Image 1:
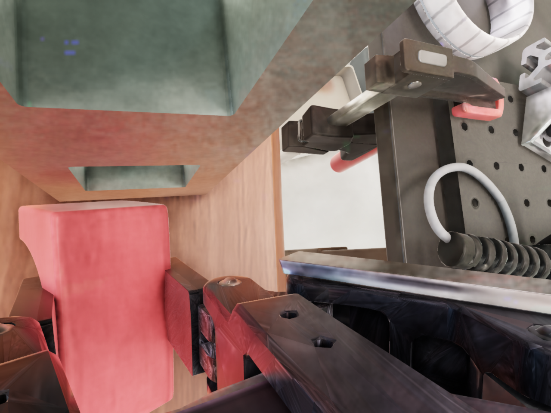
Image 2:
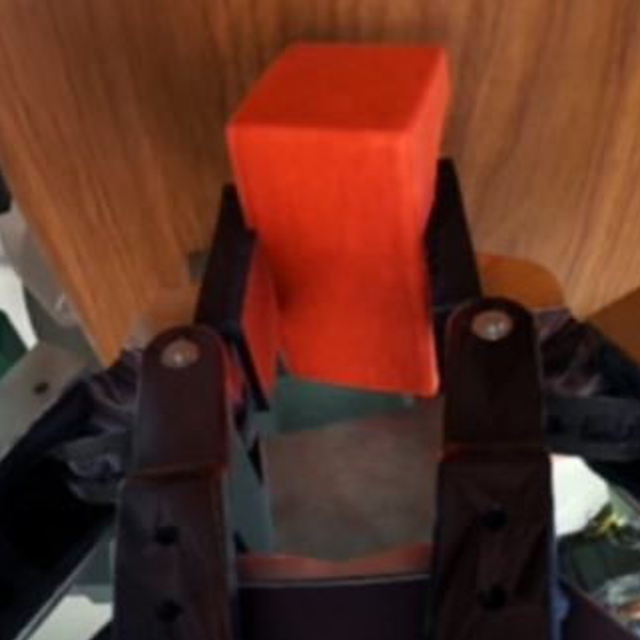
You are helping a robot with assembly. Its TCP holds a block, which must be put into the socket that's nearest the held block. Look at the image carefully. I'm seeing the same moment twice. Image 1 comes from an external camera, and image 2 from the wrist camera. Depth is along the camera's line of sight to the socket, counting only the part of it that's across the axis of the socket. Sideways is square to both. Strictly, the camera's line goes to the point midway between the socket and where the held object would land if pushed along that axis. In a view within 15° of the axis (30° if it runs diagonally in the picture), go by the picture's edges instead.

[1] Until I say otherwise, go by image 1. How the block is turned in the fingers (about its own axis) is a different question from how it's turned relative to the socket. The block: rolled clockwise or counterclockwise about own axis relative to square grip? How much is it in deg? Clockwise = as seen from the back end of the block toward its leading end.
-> clockwise, 17 degrees
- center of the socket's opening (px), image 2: [323, 355]
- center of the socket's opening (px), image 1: [138, 179]
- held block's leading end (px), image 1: [93, 204]
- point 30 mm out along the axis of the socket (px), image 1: [145, 278]
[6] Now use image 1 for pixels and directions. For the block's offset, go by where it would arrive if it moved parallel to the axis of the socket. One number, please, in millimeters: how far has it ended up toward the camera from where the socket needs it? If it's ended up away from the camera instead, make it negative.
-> +1.9 mm
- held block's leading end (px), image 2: [379, 336]
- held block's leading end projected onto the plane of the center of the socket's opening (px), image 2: [381, 352]
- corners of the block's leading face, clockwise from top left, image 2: [332, 280], [463, 293], [435, 401], [287, 379]
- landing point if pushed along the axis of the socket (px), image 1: [92, 178]
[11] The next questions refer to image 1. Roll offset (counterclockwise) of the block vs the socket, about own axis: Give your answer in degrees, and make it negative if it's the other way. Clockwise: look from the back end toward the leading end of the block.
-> -27
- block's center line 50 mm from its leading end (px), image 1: [103, 373]
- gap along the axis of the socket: 7.4 mm
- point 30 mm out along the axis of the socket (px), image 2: [301, 279]
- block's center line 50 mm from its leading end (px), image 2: [347, 132]
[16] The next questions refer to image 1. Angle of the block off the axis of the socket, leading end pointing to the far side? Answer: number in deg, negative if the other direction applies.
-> -13
